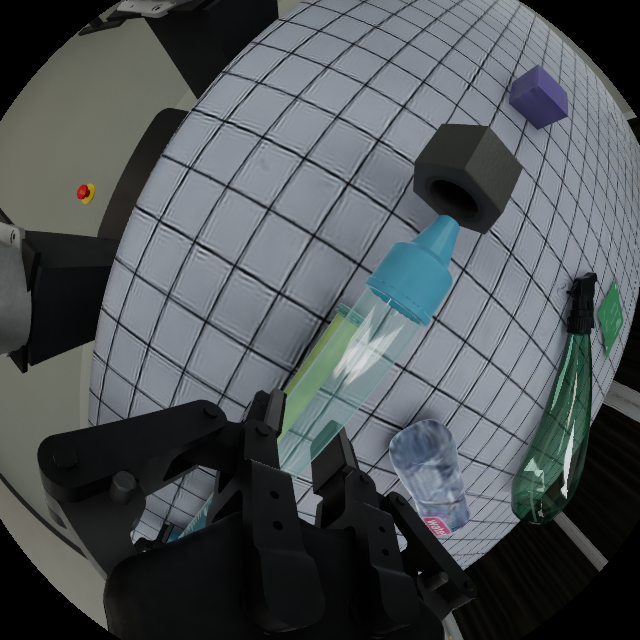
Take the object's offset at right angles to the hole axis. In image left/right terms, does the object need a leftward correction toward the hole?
Yes

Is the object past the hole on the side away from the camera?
No
